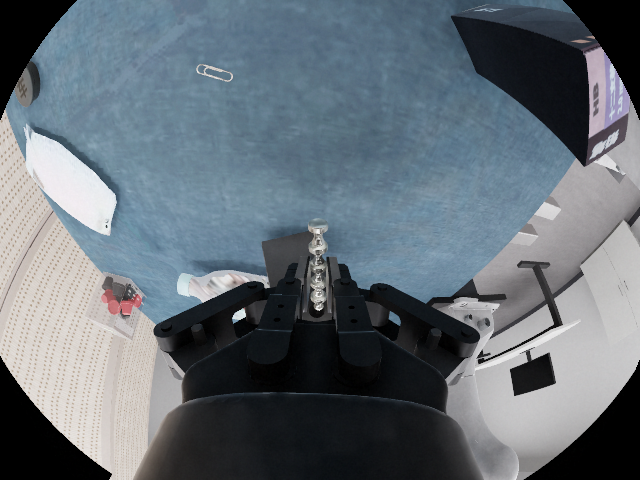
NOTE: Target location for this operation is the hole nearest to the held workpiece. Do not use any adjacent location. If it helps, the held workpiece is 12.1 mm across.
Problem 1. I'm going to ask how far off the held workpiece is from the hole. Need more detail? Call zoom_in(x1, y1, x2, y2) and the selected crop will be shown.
zoom_in(260, 240, 360, 340)
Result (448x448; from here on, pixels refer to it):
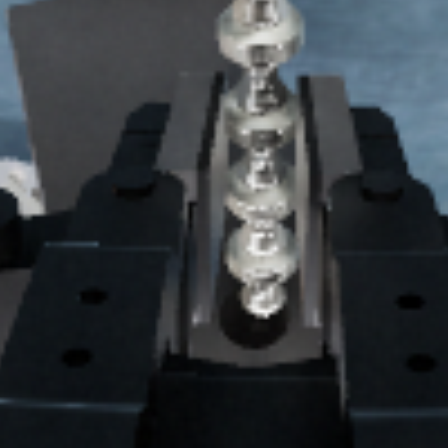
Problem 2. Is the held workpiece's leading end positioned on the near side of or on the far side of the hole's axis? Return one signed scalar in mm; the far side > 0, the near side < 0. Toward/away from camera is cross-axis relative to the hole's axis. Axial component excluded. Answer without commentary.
2
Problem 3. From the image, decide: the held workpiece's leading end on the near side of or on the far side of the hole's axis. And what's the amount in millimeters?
2 mm to the far side
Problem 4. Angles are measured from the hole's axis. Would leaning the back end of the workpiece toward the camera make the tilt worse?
No
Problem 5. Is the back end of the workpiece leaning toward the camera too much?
No
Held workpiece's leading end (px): [263, 302]
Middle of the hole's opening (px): [254, 316]
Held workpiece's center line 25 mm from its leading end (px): [262, 207]
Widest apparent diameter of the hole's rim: 71 px
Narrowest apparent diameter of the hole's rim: 64 px
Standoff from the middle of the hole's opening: 3 mm
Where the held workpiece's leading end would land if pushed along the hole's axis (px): [263, 308]
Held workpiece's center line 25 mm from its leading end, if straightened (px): [262, 241]
